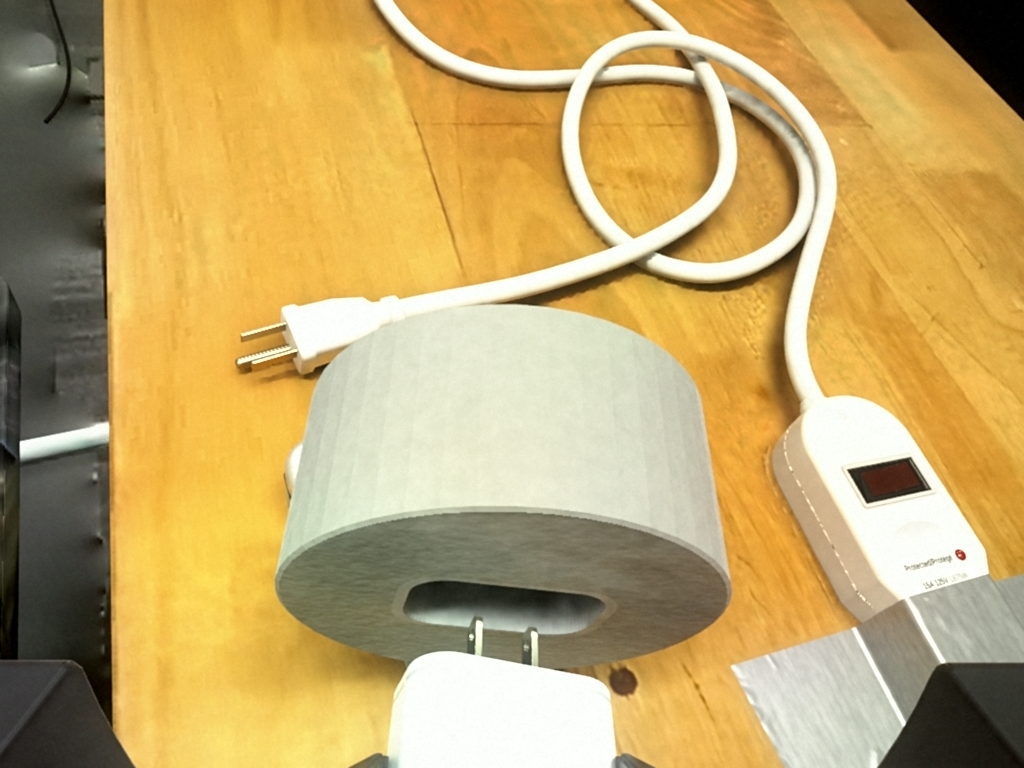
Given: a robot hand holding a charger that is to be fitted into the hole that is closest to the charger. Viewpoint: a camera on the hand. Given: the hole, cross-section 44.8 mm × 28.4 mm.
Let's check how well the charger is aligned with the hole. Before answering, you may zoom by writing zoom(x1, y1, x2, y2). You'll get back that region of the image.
zoom(380, 418, 730, 768)
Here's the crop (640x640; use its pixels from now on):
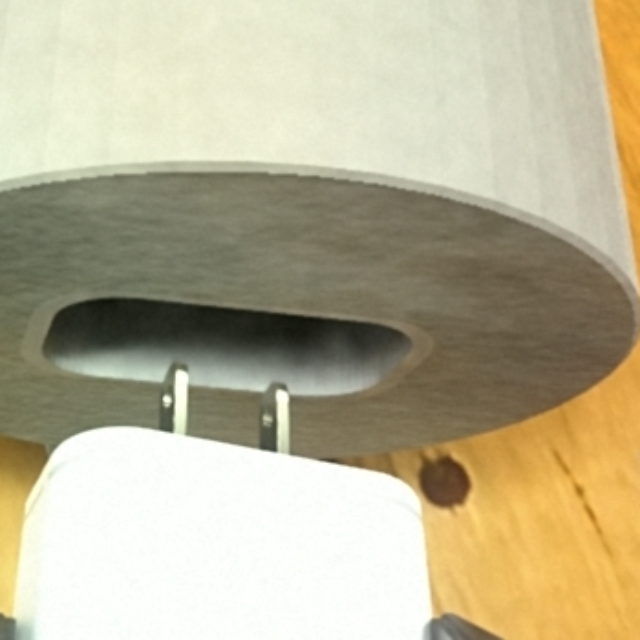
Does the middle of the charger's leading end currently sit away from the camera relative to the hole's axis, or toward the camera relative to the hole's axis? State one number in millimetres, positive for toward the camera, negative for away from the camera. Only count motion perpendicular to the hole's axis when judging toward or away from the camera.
3
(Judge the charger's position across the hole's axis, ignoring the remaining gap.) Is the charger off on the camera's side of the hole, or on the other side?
the camera's side
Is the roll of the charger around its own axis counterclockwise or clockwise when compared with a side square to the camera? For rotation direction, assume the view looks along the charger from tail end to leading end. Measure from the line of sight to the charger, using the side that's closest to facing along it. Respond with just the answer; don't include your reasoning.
Clockwise
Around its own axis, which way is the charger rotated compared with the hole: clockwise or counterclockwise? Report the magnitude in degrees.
Clockwise, 6°
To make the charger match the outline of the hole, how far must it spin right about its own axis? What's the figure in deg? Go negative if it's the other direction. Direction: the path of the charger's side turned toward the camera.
-6
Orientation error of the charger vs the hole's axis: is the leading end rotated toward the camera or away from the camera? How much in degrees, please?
Away, 13°
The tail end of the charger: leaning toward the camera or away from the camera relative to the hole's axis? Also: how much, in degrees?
Toward, 13°
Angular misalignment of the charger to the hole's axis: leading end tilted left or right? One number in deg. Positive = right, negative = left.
-1
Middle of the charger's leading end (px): (224, 378)
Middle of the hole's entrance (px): (225, 350)
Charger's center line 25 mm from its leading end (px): (222, 585)
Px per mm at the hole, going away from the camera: 2.8
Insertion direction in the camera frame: [0.01, -0.81, 0.59]
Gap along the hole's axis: 4 mm
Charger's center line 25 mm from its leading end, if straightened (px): (219, 602)
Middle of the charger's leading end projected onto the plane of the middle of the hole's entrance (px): (225, 342)
